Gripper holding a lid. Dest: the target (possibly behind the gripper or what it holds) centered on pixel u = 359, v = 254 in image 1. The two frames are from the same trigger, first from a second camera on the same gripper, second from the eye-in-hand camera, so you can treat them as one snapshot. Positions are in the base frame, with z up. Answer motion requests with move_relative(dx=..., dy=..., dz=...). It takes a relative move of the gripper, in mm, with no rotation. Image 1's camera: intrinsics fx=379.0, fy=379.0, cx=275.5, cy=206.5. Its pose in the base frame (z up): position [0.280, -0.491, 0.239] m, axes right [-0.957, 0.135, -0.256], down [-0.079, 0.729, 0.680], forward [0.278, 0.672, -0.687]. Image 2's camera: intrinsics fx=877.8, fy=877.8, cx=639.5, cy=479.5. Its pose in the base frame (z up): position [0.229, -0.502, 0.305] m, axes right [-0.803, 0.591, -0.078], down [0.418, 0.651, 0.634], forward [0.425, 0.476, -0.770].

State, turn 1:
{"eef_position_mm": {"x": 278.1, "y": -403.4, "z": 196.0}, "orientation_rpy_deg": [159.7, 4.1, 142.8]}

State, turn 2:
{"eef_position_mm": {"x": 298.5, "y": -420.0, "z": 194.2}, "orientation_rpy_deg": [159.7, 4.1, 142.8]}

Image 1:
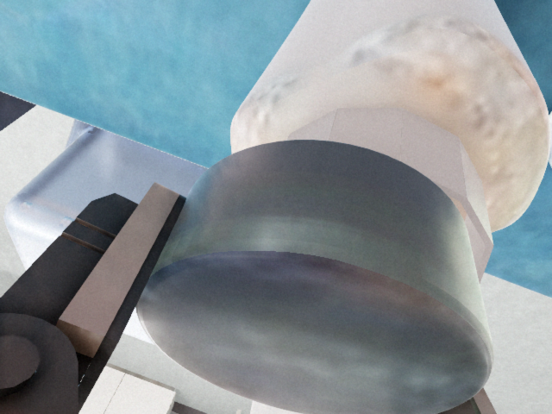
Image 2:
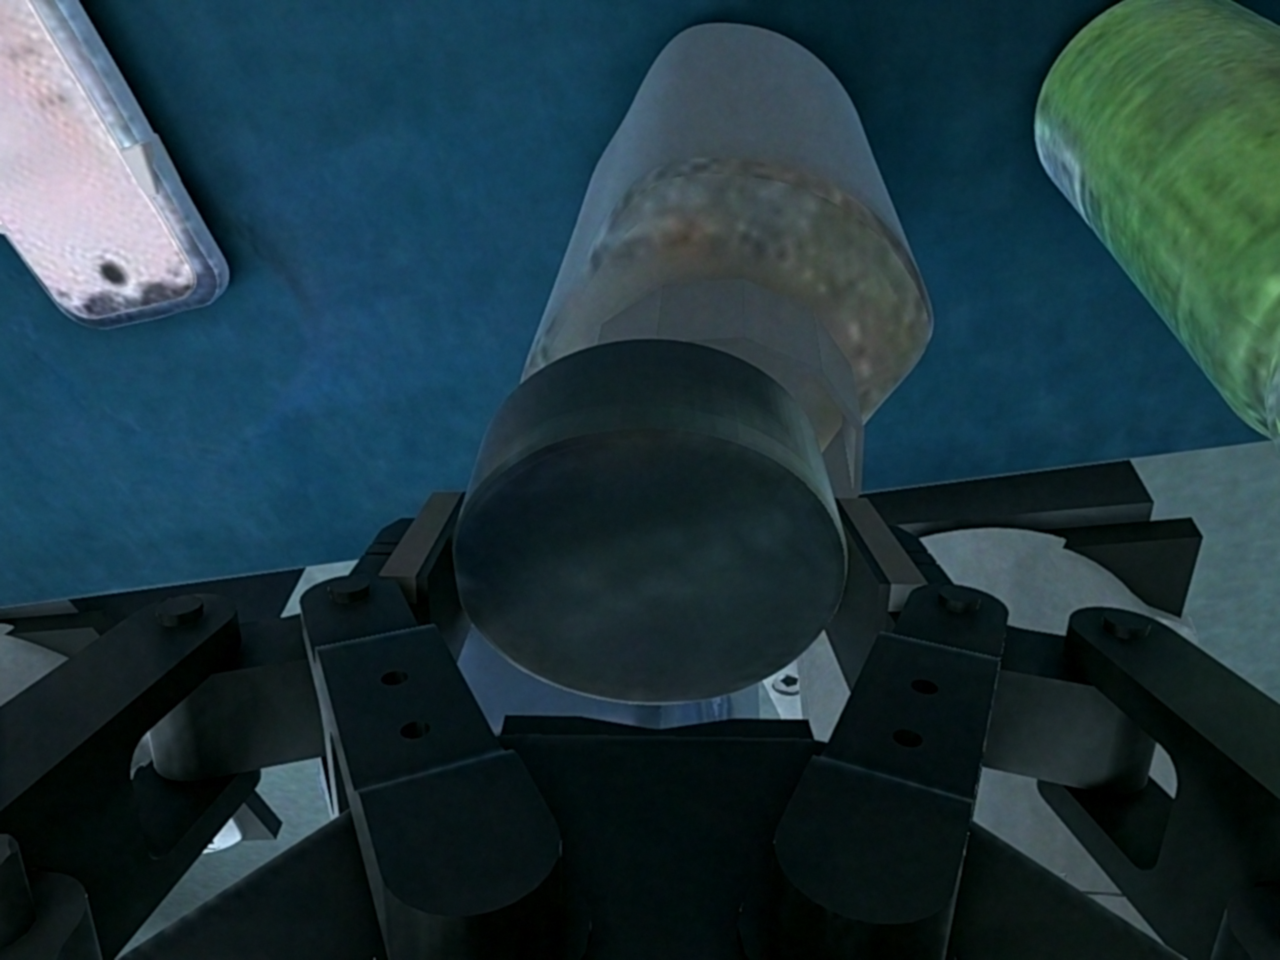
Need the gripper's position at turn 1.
{"x": 278.1, "y": -403.4, "z": 196.0}
